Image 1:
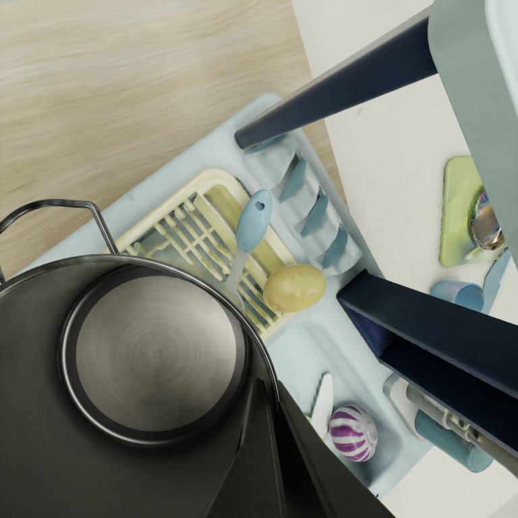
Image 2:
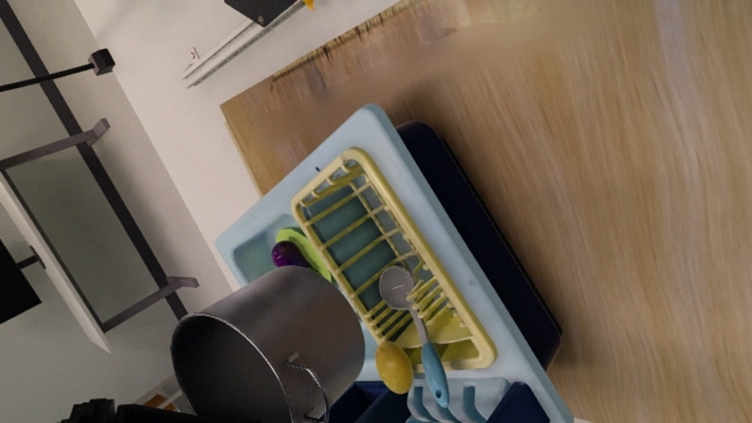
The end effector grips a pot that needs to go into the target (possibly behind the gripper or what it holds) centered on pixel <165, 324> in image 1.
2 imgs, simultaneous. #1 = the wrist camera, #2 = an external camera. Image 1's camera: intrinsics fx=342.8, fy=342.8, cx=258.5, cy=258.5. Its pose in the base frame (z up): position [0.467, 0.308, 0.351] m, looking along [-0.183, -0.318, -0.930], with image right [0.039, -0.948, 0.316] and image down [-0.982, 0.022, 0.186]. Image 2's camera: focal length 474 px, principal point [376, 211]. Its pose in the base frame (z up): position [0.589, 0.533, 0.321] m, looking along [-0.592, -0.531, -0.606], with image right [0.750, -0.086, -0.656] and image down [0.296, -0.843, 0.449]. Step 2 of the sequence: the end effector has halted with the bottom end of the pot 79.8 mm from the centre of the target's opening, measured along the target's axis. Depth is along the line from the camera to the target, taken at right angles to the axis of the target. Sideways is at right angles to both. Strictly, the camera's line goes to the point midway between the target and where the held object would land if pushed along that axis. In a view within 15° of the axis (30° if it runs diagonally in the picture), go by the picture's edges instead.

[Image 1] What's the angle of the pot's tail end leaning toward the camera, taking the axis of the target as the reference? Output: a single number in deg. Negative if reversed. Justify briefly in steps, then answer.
Leading end at [158, 353]
50 mm back along its center line: [129, 397]
If it were straight, that would be at [164, 418]
The difference has a component of 25.9 px toward the camera
At about 2.65 px/mm, that's 25.9 / 2.65 = 9.8 mm
Its tail end leans asin(9.8 / 50) = 11° that way, so its leading end points away from the camera
Answer: +11
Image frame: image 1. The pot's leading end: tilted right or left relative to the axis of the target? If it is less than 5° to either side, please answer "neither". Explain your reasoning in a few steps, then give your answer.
Leading end at [158, 353]
50 mm back along its center line: [129, 397]
If it were straight, that would be at [164, 418]
The difference has a component of 31.7 px left
At about 3.2 px/mm, that's 31.7 / 3.2 = 9.9 mm
Its tail end leans asin(9.9 / 50) = 11° that way, so its leading end points right
Answer: Right
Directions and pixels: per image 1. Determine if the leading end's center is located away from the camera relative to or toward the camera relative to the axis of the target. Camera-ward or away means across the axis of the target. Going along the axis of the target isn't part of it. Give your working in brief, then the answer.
Image 1: leading end at [158, 353], target at [165, 324]
Image 2: leading end at [310, 326], target at [372, 265]
Let g be the gap along the axis, d the offset away from image 1's camera, and s the offset to the right in image 1
s ≈ -6.3 mm
In image 1 it looks 12.8 mm out along the axis: 0.37 g + 0.93 d + 0.03 s = 12.8
In image 2 it looks 57.5 mm out along the axis: 0.84 g + 0.41 d + 0.36 s = 57.5
Solving: g = 79.8 mm, d = -17.8 mm
Answer: Toward
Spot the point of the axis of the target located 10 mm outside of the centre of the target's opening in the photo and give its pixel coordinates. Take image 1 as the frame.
[166, 329]
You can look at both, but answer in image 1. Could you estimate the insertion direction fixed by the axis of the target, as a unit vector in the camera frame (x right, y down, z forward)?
[-0.32, -0.19, 0.93]
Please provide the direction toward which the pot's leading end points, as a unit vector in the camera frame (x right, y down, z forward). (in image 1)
[-0.10, -0.01, 0.99]
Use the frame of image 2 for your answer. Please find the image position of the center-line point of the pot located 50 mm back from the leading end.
[257, 368]
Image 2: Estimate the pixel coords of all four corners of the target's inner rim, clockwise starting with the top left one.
[291, 208], [353, 154], [474, 338], [386, 351]
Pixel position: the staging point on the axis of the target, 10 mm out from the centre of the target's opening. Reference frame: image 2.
[363, 272]
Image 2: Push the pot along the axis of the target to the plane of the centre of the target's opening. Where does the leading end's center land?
[387, 265]
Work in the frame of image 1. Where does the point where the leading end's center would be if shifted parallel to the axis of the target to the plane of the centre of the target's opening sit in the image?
[153, 302]
